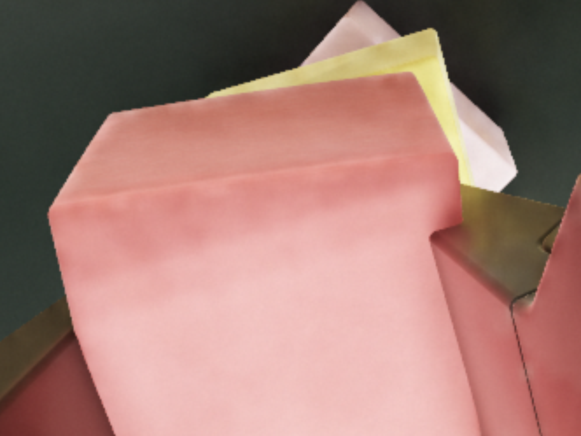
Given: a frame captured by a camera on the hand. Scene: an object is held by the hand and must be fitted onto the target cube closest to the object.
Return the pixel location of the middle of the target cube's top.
(332, 233)

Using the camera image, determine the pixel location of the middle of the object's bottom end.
(280, 238)

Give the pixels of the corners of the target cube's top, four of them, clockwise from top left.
(152, 134), (437, 52), (510, 331), (238, 393)

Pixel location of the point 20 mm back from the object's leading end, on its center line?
(278, 307)

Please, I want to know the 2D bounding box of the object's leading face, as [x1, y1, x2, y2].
[104, 67, 441, 390]

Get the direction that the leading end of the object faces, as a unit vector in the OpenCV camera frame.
[0.02, -0.38, 0.93]

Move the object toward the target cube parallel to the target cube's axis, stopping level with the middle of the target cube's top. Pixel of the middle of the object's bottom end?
(284, 230)

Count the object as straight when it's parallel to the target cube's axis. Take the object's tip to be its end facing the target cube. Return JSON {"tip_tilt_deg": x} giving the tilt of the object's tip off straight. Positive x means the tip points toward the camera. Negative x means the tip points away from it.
{"tip_tilt_deg": 2}

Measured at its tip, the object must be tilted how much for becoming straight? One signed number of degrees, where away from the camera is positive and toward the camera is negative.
+2°

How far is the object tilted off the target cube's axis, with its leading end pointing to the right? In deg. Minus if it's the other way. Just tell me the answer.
-8

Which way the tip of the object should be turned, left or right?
It should be turned to the right.

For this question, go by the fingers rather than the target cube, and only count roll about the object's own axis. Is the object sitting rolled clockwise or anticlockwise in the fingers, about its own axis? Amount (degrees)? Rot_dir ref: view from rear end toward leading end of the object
9 degrees clockwise

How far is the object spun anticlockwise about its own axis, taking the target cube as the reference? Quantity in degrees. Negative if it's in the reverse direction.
-9

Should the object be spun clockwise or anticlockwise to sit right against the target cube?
anticlockwise
